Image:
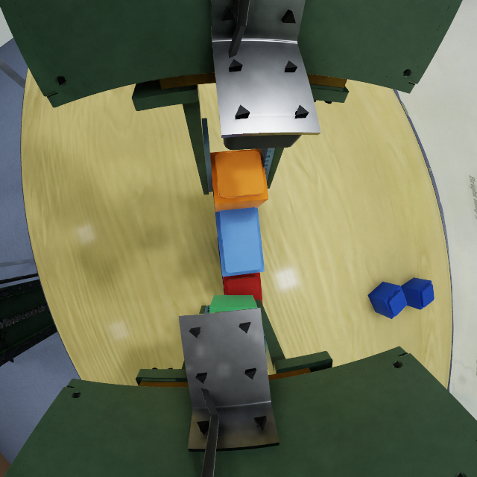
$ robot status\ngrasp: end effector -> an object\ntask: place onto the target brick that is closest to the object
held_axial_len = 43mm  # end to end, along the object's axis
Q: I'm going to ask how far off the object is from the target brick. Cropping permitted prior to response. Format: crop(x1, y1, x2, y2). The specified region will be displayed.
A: crop(200, 260, 300, 360)
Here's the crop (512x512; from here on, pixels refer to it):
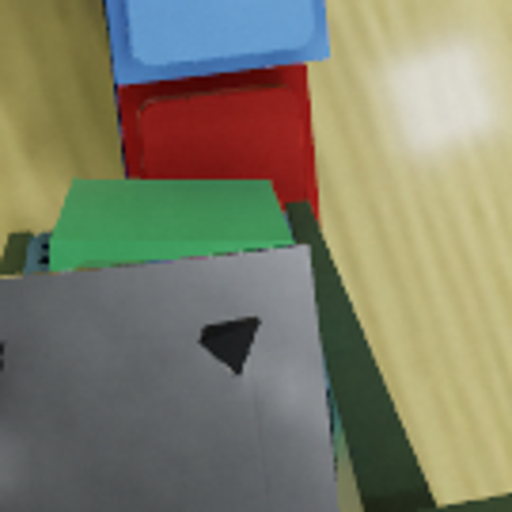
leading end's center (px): (170, 274)
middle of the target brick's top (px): (225, 174)
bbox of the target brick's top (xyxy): [135, 84, 313, 263]
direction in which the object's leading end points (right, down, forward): [-0.02, 0.02, 1.00]
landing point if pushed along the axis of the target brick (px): (169, 267)

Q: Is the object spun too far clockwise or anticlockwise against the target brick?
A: clockwise

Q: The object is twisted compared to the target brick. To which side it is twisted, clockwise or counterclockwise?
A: Clockwise

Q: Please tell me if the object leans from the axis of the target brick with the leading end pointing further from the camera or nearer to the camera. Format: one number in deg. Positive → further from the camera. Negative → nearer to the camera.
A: 2

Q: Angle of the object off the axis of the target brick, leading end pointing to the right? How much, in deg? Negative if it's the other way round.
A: 4

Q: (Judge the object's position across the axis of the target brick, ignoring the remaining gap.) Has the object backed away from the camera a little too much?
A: Yes

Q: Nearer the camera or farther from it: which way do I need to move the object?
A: Nearer the camera.
